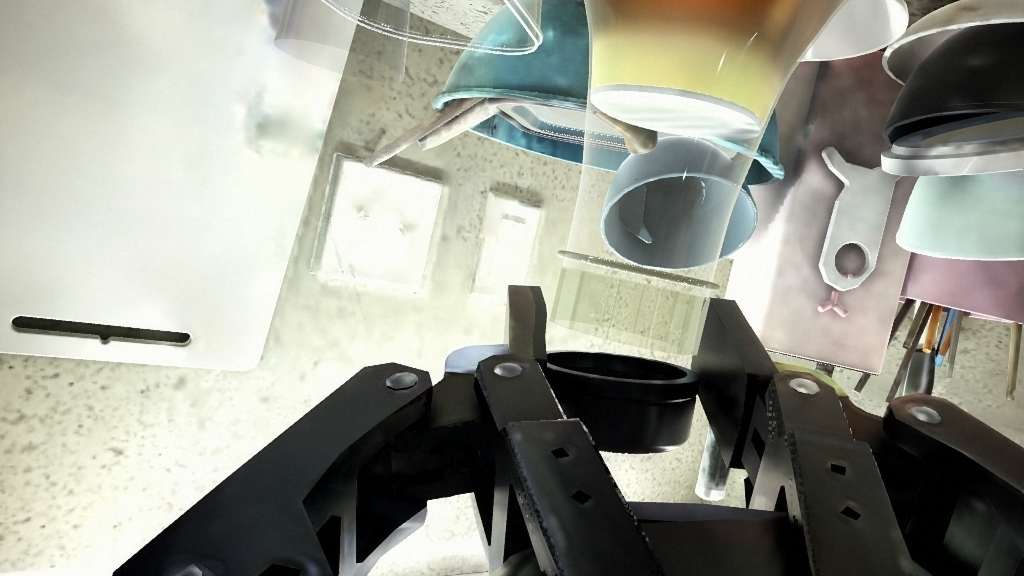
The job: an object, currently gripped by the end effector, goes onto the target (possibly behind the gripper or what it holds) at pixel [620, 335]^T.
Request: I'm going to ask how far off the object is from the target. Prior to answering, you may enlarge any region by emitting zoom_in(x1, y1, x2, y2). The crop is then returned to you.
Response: zoom_in(480, 200, 790, 510)
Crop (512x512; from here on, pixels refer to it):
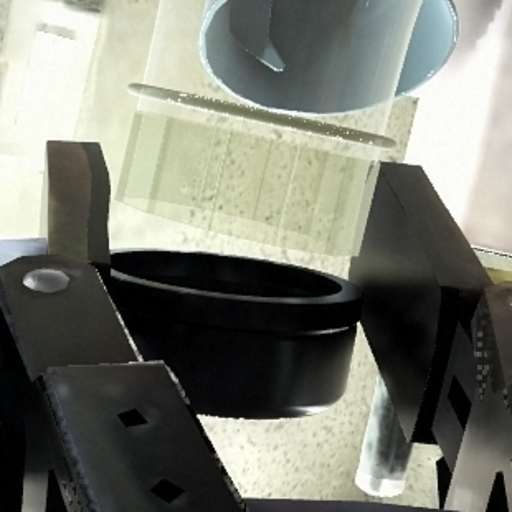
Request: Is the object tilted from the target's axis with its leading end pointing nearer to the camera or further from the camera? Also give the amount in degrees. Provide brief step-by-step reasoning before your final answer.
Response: Leading end at [220, 272]
10 mm back along its center line: [213, 341]
If it were straight, that would be at [204, 340]
The difference has a component of 0.3 px further from the camera
At about 1.29 px/mm, that's 0.3 / 1.29 = 0.2 mm
Its back end leans asin(0.2 / 10) = 1° that way, so its leading end points nearer to the camera
=> nearer, 1 degree
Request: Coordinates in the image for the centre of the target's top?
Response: [232, 224]
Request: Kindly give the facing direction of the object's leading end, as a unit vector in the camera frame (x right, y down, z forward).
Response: [0.10, -0.99, -0.06]
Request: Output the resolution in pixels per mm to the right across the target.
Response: 7.2
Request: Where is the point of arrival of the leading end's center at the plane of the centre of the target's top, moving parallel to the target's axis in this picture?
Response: [232, 224]
